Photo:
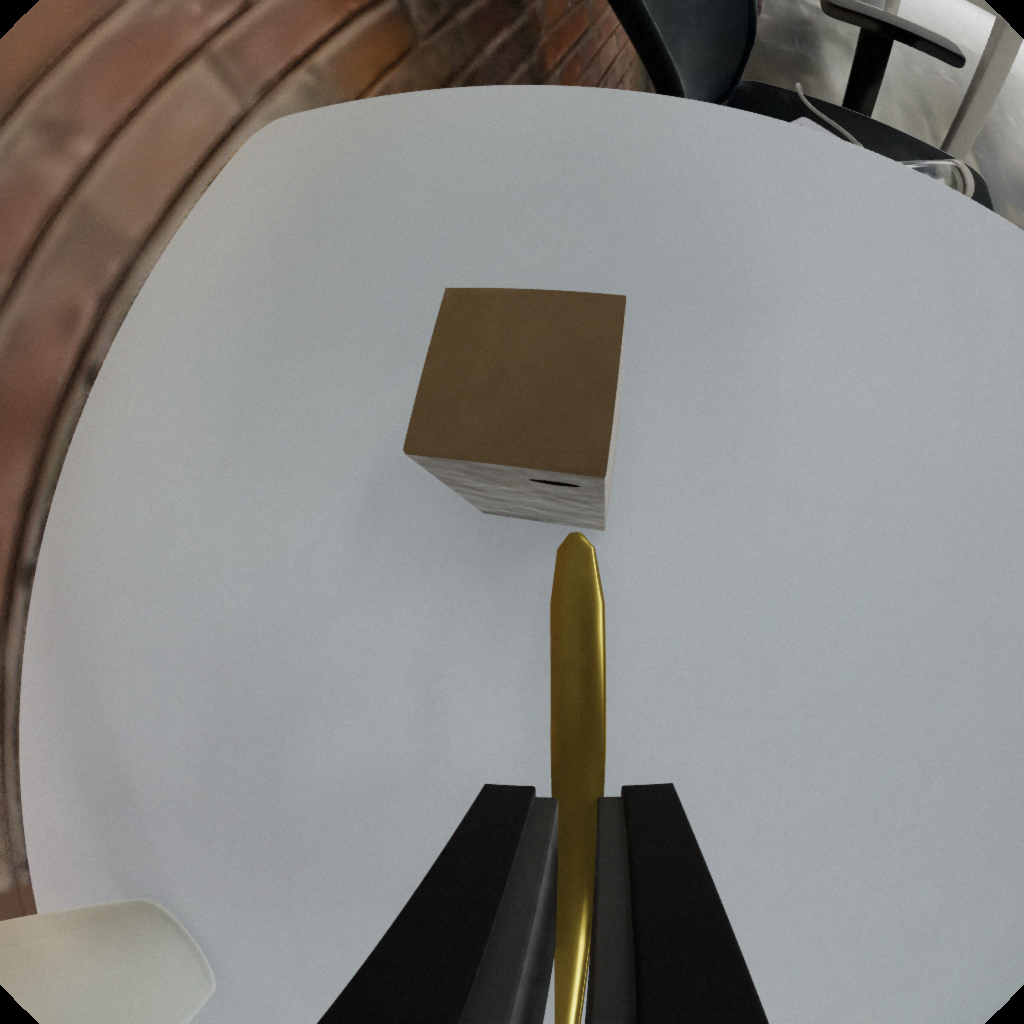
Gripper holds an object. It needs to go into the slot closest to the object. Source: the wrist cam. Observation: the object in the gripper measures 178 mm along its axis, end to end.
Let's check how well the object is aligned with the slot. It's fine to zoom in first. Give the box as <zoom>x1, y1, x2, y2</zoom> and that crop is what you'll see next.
<zoom>410, 380, 790, 760</zoom>
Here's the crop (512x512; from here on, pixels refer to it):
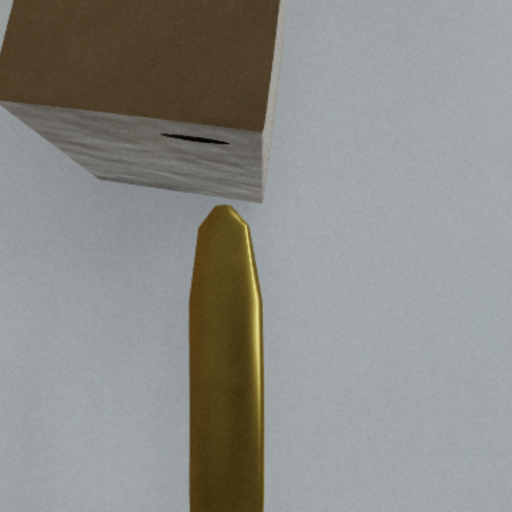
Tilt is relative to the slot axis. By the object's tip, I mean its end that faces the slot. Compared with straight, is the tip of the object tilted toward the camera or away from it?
The tip is tilted 2° away from the camera.
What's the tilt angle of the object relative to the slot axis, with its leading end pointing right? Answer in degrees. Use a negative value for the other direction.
-11
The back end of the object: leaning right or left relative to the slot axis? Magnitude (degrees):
11° right
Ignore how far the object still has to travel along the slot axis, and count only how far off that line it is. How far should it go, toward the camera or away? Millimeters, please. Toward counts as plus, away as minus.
-6 mm
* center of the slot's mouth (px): (194, 139)
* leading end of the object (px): (223, 205)
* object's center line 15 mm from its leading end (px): (226, 366)
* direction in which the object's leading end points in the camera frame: [-0.01, -0.98, 0.21]
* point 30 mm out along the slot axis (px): (145, 421)
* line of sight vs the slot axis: 77°
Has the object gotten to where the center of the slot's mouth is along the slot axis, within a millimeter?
no
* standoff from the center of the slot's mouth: 7 mm
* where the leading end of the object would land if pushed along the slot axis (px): (234, 130)
